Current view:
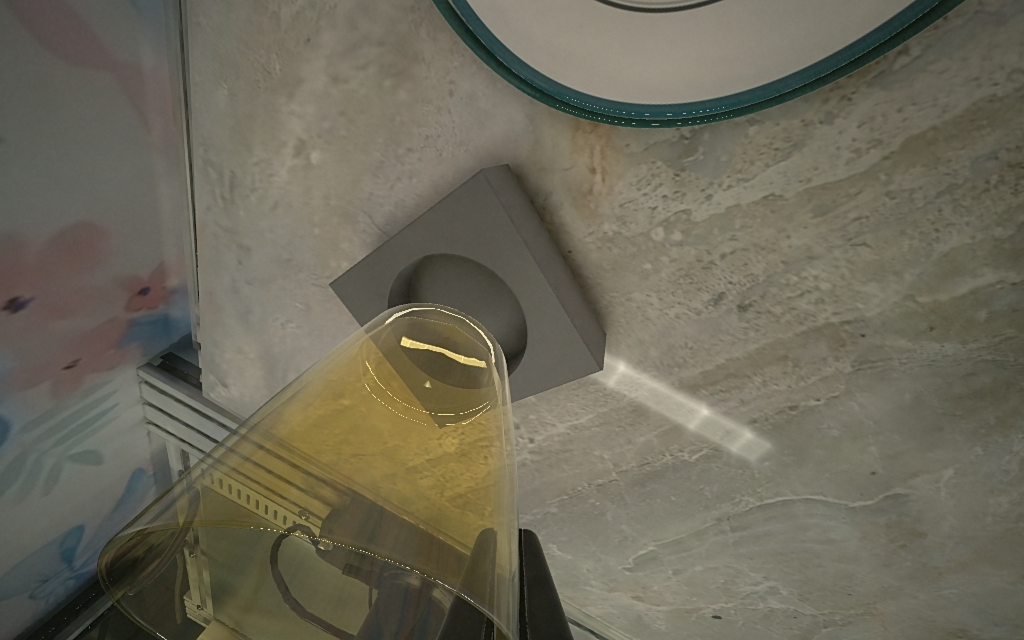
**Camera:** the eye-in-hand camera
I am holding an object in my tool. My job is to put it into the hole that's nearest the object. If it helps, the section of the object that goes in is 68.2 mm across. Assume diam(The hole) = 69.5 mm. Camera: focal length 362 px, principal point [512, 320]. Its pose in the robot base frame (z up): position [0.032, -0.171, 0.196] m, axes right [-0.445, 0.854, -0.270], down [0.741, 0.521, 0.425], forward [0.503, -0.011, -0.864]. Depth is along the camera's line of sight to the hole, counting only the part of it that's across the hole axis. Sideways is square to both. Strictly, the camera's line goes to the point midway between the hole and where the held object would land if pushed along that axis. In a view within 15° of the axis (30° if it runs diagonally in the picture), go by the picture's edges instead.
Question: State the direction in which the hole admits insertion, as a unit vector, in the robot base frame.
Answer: [0.00, 0.00, -1.00]

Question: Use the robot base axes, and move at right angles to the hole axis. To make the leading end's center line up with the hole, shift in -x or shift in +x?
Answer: -x

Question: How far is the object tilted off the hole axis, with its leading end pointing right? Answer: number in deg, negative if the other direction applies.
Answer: -11

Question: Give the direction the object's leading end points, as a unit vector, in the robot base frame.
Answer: [0.02, -0.21, -0.98]

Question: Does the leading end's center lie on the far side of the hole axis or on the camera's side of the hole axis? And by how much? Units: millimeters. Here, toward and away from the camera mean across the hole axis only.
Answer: 5.8 mm to the far side

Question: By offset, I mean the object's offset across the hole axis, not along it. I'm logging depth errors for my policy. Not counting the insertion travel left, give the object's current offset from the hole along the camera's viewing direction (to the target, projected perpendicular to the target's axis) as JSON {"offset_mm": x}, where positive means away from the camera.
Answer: {"offset_mm": 5.8}

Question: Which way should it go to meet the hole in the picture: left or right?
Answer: Left

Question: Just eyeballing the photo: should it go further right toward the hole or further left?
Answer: It should go further left.

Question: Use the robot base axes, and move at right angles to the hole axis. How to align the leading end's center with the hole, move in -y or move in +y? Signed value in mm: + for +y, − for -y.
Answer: -3.4
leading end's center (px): [434, 365]
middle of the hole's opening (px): [454, 326]
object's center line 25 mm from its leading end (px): [416, 408]
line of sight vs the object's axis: 41°
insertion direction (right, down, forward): [0.27, -0.42, 0.86]
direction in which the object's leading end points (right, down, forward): [0.08, -0.51, 0.86]
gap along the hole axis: 21.8 mm
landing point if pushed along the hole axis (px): [455, 340]
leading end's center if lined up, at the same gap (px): [432, 350]
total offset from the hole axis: 7.4 mm
